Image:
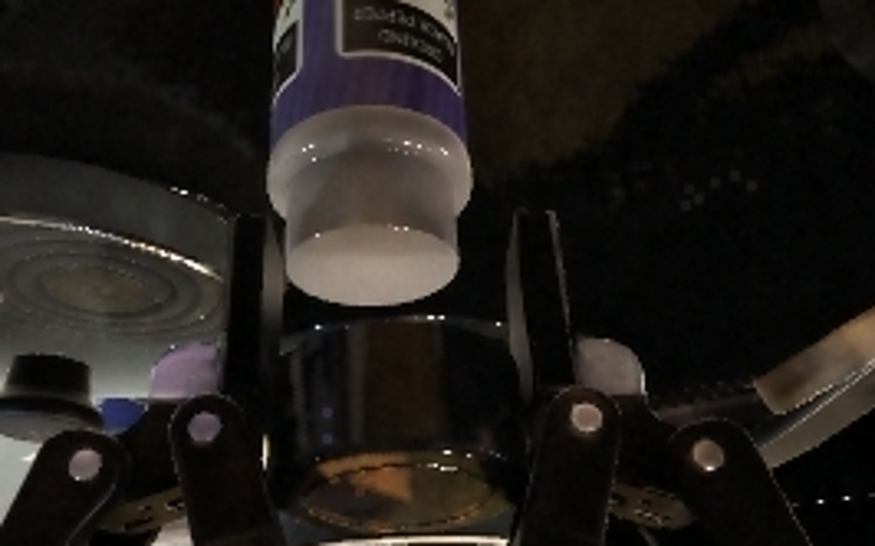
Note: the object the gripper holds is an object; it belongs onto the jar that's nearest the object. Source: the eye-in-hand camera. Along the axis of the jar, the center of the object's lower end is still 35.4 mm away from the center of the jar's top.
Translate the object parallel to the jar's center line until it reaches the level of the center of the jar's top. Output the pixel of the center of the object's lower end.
[389, 214]

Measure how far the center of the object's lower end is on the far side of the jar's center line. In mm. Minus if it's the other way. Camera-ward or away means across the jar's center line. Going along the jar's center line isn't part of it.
-23.2

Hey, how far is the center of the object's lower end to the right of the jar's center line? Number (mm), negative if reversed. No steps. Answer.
+3.9

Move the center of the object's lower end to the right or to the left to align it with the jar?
left

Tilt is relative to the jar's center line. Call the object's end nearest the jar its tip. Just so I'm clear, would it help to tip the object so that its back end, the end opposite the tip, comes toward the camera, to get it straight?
No

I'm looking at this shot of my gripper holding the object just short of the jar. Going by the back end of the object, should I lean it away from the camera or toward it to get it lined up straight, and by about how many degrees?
Away from the camera, 8°

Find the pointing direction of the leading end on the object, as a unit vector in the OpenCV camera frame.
[-0.04, -0.88, 0.48]

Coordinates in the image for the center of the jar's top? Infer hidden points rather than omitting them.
[372, 270]

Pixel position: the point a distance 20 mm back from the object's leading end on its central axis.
[398, 490]

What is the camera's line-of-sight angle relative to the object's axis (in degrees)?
63°

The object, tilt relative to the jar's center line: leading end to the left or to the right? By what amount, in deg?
0°

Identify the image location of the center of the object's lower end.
[394, 384]

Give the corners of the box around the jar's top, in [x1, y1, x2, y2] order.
[285, 225, 458, 306]

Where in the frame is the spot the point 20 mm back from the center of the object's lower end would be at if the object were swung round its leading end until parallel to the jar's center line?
[398, 494]
